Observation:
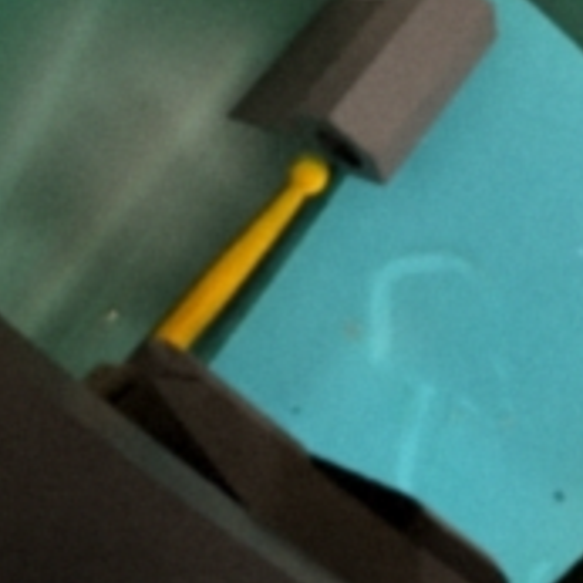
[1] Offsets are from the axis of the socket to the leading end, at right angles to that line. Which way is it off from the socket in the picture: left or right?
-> Left

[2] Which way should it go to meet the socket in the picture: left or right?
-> Right

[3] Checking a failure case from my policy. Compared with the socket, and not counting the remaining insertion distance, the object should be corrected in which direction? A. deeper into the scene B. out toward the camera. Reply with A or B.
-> A

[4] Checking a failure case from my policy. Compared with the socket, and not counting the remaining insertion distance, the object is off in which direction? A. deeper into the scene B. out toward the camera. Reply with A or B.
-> B
